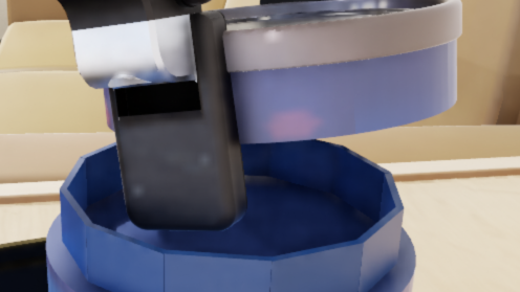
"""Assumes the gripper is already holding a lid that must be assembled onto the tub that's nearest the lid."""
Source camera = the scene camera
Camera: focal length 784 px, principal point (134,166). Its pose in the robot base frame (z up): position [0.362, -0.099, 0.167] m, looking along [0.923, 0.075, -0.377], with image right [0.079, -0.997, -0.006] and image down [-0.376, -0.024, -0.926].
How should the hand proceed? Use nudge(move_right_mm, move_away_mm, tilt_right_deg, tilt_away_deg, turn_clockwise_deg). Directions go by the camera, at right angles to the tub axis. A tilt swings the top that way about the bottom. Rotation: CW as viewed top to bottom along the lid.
nudge(-8.4, -21.7, 7, -7, 0)

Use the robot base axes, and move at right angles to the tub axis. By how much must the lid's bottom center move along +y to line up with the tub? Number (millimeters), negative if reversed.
10.1

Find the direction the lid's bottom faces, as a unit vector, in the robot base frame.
[-0.14, -0.11, -0.98]

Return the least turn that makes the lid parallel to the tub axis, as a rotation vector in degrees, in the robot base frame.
[6, -8, 0]

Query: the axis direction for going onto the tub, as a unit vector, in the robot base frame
[0.00, 0.00, -1.00]
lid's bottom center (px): (274,106)
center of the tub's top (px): (229,179)
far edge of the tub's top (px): (235,125)
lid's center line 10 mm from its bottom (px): (271,60)
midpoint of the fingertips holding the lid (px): (267,205)
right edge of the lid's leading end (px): (452,93)
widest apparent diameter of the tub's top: 339 px
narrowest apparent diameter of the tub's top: 133 px
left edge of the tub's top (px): (66,170)
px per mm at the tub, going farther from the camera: 2.0
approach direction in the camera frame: [0.01, 0.93, 0.38]
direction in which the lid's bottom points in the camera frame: [0.10, 0.97, 0.24]
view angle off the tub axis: 67°
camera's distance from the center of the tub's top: 15.6 cm
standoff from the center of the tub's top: 8.8 mm
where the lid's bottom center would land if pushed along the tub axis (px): (272,143)
